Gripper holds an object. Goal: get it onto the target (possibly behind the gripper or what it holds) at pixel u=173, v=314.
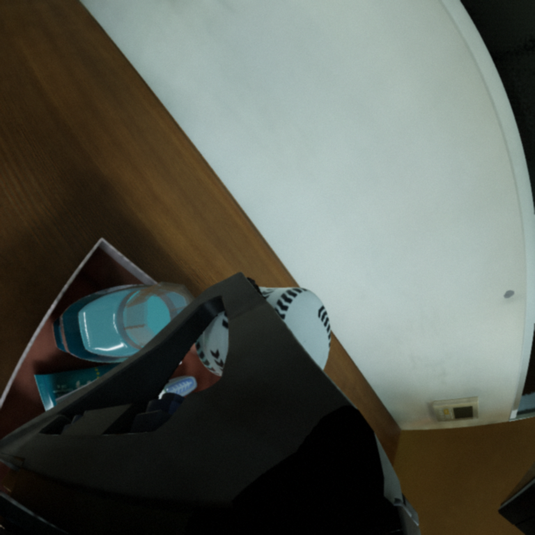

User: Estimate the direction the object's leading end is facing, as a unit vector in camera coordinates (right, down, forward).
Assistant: [-0.72, 0.10, 0.69]

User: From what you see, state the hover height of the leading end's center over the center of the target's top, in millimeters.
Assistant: 16 mm

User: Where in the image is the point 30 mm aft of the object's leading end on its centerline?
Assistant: (294, 340)

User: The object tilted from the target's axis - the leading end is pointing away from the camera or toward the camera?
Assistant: away

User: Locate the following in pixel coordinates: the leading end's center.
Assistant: (230, 333)

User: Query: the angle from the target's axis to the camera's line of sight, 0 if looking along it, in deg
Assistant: 28°

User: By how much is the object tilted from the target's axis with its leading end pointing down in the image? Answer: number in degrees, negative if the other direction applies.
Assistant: -8

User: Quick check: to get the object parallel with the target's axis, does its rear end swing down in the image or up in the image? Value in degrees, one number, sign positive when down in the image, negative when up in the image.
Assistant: -8

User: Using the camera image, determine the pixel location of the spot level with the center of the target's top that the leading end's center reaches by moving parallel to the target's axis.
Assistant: (205, 335)

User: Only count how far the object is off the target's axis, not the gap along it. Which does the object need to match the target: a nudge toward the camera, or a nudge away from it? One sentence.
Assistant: It needs a nudge toward the camera.
